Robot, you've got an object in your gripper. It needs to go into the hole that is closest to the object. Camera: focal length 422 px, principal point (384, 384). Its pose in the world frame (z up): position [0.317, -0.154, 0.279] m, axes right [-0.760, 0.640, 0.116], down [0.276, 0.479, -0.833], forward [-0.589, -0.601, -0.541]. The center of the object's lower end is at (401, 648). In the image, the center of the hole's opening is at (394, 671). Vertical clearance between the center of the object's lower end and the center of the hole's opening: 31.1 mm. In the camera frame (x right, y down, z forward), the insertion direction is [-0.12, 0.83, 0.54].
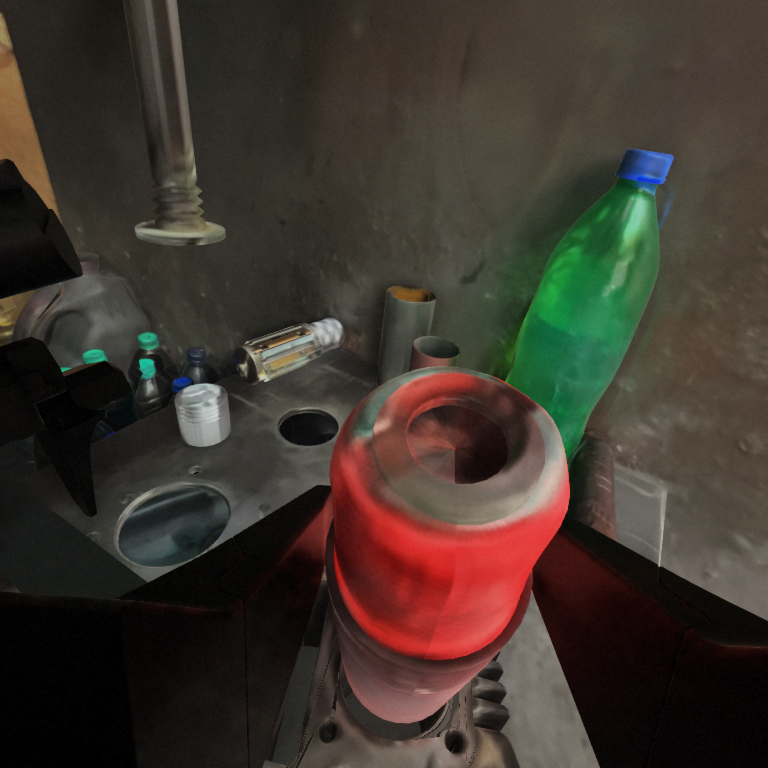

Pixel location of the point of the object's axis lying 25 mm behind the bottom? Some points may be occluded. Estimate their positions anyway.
(406, 631)
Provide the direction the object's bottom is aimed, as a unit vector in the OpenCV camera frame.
[-0.03, 0.69, 0.72]
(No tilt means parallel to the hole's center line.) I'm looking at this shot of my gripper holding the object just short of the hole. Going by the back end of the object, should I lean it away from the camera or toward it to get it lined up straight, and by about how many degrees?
Away from the camera, 14°
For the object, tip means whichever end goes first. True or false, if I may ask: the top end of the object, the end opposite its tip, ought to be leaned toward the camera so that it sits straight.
False
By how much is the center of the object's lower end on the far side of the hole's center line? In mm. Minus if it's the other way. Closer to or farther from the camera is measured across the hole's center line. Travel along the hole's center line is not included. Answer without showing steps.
-4.9
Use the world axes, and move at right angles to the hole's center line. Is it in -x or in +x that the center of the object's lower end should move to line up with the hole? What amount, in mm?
4.2 mm -x
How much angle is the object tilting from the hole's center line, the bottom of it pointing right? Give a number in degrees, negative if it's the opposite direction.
0
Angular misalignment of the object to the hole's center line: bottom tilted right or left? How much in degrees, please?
0 degrees
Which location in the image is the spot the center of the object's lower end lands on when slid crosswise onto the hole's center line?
(405, 635)
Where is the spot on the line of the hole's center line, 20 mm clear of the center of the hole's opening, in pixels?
(401, 649)
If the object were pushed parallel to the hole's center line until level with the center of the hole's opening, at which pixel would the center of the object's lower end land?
(391, 683)
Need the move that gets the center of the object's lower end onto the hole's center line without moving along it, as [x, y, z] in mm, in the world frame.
[-4.2, -2.6, 0.0]
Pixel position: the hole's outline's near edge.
(377, 735)
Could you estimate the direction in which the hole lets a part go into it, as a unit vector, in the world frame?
[0.00, 0.00, -1.00]
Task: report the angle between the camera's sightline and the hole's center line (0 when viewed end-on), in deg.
24
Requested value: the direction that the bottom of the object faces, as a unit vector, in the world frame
[-0.21, -0.13, -0.97]
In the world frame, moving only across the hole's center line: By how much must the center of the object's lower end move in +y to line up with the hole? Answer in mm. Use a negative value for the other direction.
-2.6
